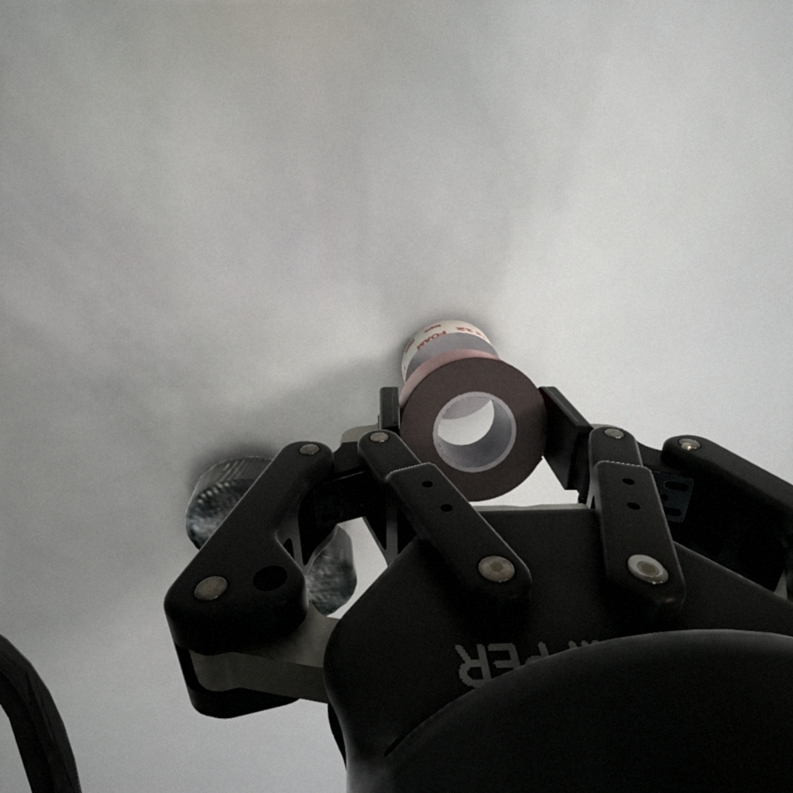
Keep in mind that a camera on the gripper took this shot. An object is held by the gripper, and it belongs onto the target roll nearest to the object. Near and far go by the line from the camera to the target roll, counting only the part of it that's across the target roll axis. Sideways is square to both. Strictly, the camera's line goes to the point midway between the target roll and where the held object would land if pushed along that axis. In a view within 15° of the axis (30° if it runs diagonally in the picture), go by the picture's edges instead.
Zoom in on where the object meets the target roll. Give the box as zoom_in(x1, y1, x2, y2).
zoom_in(290, 280, 560, 550)
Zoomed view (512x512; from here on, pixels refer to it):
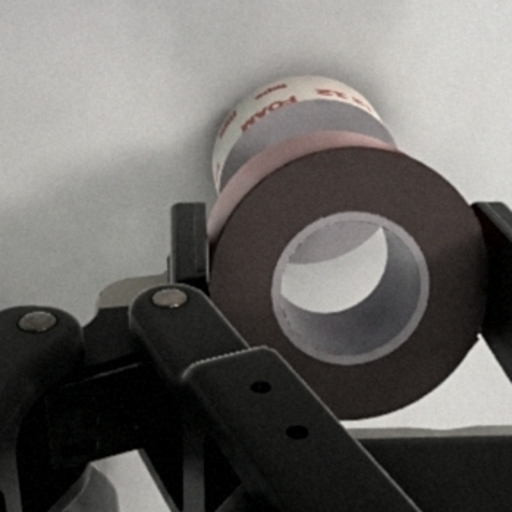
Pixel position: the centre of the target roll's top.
[310, 186]
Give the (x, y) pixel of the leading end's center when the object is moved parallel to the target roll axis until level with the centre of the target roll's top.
[297, 181]
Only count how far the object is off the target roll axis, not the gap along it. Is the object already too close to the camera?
Yes
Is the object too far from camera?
No
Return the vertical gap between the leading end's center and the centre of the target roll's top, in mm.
34.6 mm
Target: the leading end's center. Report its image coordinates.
[328, 255]
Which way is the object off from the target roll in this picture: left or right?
left
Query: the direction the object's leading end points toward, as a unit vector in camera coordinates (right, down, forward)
[-0.03, -0.21, 0.98]
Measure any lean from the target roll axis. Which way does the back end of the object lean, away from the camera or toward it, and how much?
Toward the camera, 18 degrees.
